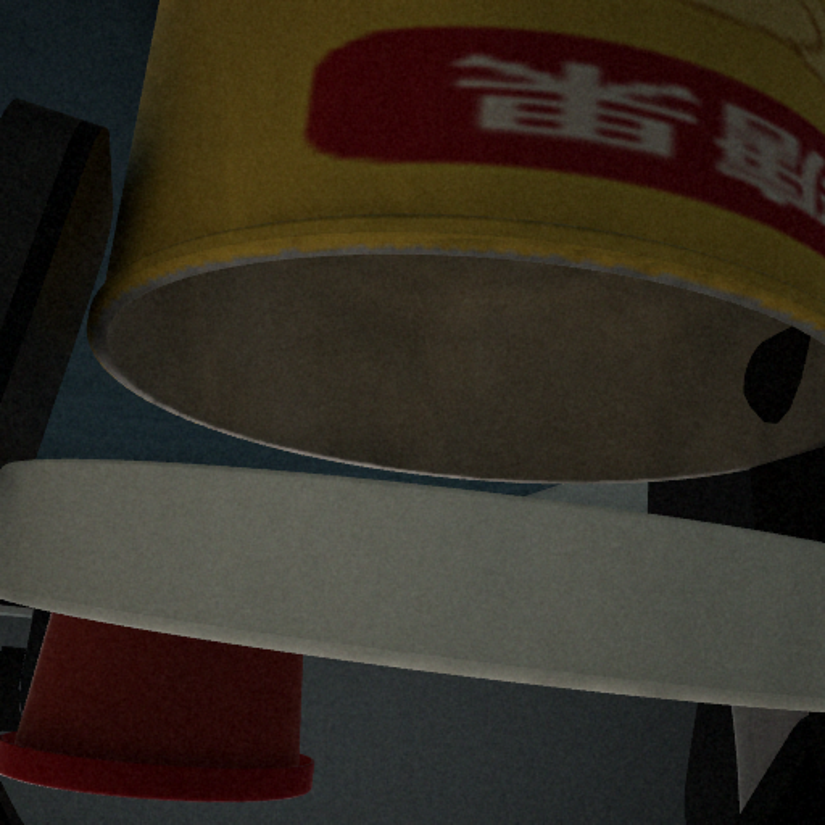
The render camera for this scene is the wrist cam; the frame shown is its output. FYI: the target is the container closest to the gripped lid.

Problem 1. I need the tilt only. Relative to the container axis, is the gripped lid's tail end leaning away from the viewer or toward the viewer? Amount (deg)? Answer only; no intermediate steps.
away, 5°
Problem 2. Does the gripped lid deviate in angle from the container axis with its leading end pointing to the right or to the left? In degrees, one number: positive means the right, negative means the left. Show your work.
Leading end at (456, 534)
10 mm back along its center line: (444, 650)
If it were straight, that would be at (447, 650)
The difference has a component of 3.2 px to the left
At about 11.62 px/mm, that's 3.2 / 11.62 = 0.3 mm
Its tail end leans asin(0.3 / 10) = 2° that way, so its leading end points to the right
=> 2
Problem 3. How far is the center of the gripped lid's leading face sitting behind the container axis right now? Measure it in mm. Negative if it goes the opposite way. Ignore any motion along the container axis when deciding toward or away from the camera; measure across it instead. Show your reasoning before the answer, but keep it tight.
Leading end at (456, 534), container at (470, 407)
Gap along the axis ≈ 13.1 mm
Pushed straight on, it lands at (468, 393)
Its miss has a component of 14.0 px toward the viewer
Scale that way ≈ 2.94 px/mm
Offset = 14.0 / 2.94 = 4.8 mm
=> -4.8
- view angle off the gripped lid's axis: 87°
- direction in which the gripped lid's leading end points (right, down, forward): [0.12, -0.98, 0.18]
